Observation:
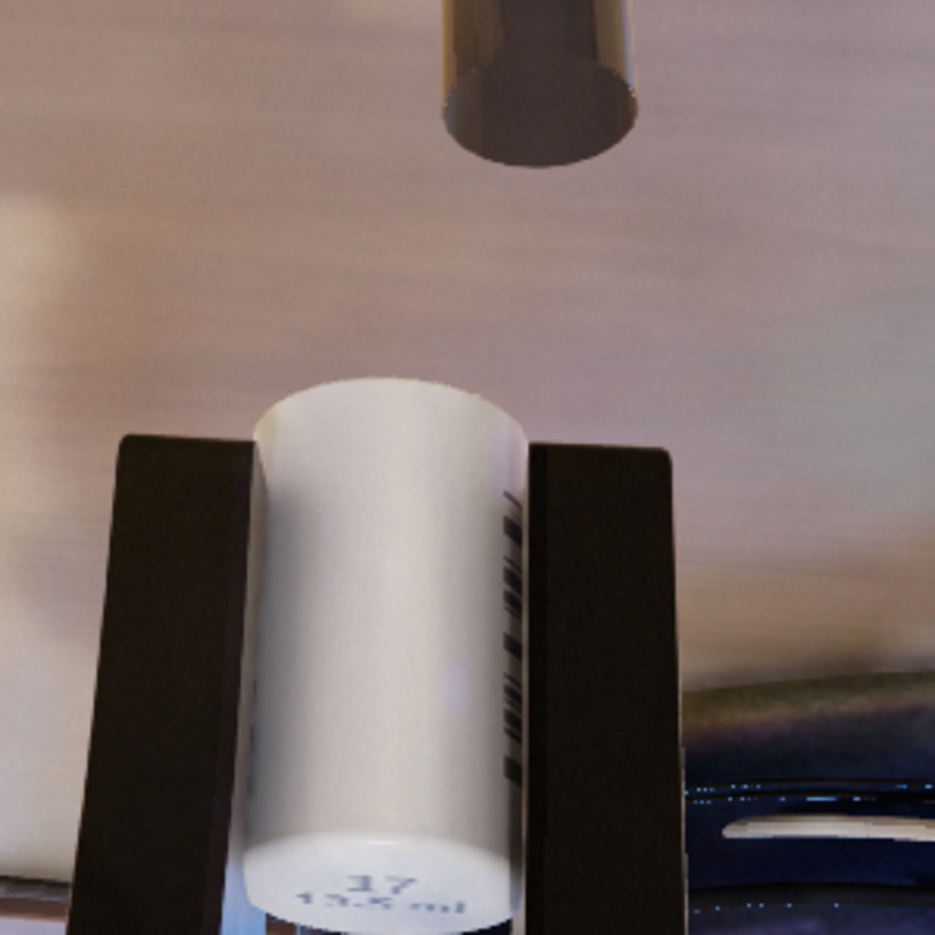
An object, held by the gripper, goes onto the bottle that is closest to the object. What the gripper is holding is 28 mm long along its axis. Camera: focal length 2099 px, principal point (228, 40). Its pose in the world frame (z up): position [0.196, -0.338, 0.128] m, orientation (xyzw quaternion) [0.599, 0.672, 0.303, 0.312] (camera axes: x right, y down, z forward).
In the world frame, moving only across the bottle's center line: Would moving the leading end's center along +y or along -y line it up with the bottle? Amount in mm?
+y, 9.0 mm
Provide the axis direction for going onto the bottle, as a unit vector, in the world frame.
[0.00, 0.00, -1.00]
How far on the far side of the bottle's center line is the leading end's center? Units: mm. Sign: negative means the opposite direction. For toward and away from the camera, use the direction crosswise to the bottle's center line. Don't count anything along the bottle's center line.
4.6
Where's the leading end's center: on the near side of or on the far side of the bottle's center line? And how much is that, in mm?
far side, 4.6 mm
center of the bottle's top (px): (539, 112)
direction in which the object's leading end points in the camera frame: [0.07, -0.78, 0.62]
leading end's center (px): (389, 444)
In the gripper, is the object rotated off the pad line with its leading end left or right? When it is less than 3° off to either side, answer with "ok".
ok
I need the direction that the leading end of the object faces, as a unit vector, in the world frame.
[0.00, 0.01, -1.00]
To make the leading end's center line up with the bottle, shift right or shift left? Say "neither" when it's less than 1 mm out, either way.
right
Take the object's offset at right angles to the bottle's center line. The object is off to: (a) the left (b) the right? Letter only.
a
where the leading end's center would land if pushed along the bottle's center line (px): (392, 154)
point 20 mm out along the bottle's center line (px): (550, 374)
